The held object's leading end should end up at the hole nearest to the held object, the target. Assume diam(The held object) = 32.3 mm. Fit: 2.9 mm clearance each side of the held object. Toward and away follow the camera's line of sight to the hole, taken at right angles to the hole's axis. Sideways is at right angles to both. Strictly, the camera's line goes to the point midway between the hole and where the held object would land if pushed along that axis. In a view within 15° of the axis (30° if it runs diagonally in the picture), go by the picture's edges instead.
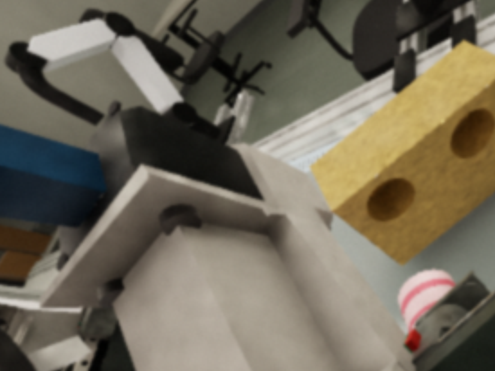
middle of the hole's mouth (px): [391, 200]
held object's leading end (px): [425, 289]
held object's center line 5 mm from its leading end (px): [428, 296]
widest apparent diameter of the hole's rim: 53 px
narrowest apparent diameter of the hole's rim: 37 px
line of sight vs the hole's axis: 46 degrees
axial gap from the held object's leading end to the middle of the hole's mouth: 75.0 mm
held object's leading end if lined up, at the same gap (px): [448, 278]
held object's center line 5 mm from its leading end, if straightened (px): [429, 297]
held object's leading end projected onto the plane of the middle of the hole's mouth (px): [372, 207]
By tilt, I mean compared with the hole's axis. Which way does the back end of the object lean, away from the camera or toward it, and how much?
Toward the camera, 14 degrees.
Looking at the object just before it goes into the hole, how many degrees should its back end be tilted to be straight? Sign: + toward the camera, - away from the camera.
-14°
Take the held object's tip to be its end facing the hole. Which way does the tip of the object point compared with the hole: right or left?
Right
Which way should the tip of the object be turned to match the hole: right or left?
Left
